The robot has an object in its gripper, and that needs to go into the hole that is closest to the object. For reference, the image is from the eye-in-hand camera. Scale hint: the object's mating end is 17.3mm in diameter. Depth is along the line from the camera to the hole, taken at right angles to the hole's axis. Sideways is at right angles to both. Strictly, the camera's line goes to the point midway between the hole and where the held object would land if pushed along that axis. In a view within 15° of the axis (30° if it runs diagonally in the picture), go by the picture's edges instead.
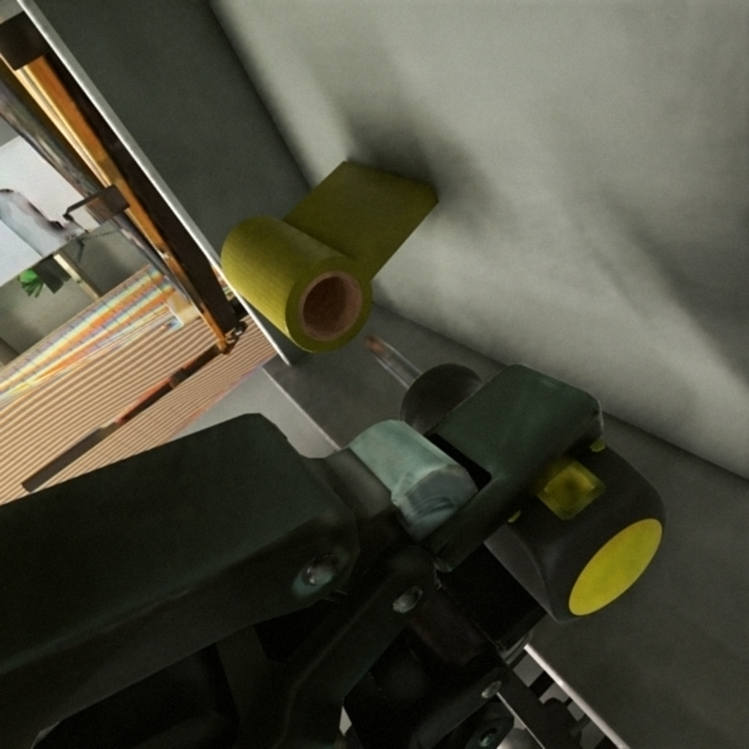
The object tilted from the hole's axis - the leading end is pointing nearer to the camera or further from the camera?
further

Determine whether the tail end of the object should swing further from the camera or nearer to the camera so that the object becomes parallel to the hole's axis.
further

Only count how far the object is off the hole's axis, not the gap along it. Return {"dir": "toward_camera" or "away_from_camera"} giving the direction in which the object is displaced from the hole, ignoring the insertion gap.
{"dir": "away_from_camera"}

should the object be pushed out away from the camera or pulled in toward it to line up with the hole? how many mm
pulled in toward the camera, 12 mm

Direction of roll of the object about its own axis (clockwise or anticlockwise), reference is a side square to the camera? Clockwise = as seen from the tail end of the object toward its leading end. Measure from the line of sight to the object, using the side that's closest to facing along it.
clockwise

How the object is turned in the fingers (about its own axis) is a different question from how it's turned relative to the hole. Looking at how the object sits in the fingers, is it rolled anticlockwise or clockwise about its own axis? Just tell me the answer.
anticlockwise

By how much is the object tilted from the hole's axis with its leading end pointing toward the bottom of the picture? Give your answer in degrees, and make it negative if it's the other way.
-4.3
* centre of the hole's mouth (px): (331, 307)
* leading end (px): (365, 336)
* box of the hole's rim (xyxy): [303, 276, 357, 335]
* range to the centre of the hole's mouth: 16.5 cm
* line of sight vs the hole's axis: 36.9°
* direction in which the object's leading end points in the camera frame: [-0.45, -0.46, 0.76]
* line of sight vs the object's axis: 36.8°
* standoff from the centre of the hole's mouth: 8 mm
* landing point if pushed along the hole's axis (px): (351, 326)
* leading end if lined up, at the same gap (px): (344, 316)
